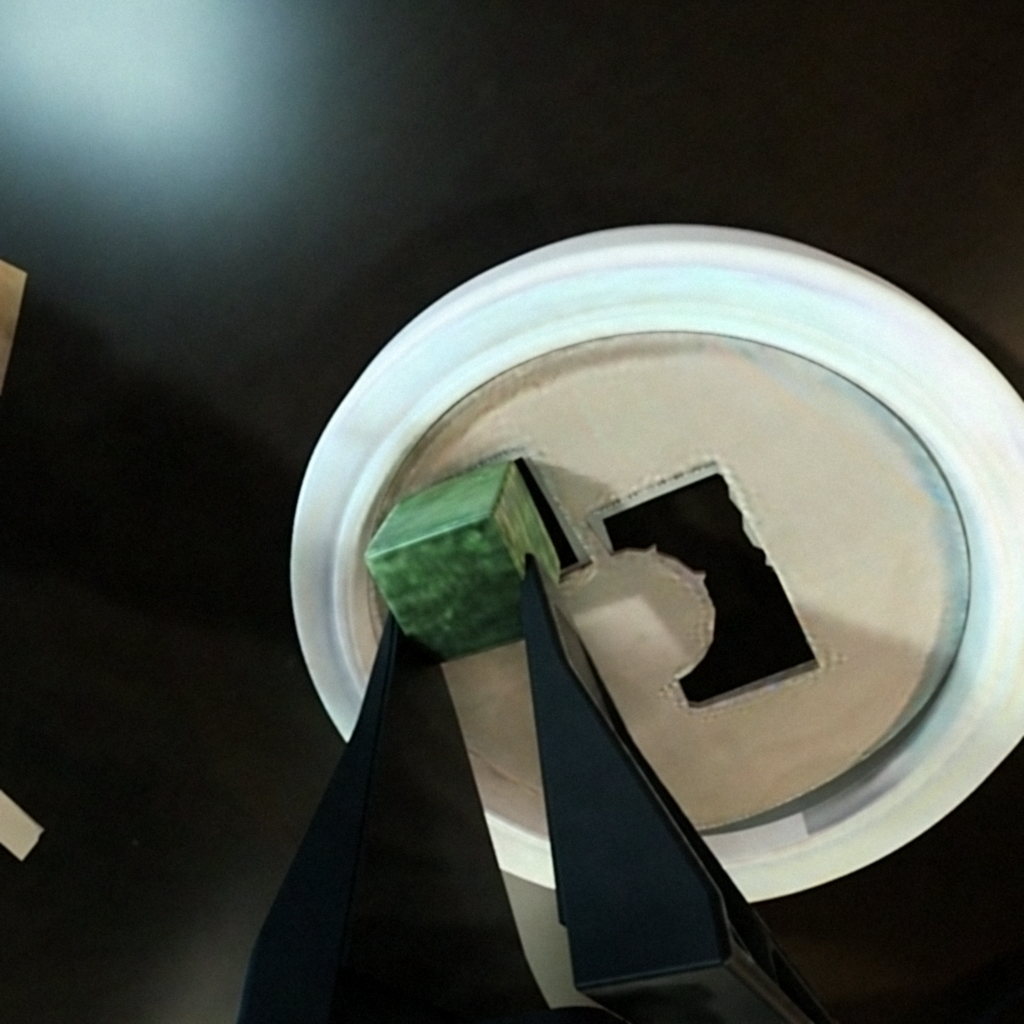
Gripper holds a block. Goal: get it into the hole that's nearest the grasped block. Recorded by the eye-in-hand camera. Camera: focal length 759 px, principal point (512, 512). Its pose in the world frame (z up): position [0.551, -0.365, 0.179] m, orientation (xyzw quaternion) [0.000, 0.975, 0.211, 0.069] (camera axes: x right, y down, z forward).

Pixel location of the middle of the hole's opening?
(491, 537)

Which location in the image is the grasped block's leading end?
(481, 531)

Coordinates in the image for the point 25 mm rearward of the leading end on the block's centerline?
(460, 584)

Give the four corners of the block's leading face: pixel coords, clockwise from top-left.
(398, 497), (513, 455), (563, 564), (451, 599)

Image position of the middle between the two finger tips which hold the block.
(476, 592)

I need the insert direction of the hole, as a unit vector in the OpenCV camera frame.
[0.14, -0.41, 0.90]

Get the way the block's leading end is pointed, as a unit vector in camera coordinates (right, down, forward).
[0.13, -0.41, 0.90]

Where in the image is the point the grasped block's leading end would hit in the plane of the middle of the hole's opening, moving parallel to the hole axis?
(483, 524)

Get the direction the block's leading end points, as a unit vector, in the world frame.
[0.00, 0.00, -1.00]

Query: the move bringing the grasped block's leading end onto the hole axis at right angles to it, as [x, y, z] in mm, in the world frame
[-1.9, 3.2, 0.0]

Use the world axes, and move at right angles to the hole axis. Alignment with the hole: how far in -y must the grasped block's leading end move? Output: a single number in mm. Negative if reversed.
-3.2

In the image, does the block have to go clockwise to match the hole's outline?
No.

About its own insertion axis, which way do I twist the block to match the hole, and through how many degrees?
Counterclockwise, through 7 degrees.

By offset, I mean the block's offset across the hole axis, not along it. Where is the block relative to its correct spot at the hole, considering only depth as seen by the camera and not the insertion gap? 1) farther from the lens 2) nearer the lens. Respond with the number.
2

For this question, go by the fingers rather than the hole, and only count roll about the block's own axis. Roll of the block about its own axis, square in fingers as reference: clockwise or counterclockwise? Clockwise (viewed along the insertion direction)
Clockwise

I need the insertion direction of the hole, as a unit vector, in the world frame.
[0.00, 0.00, -1.00]
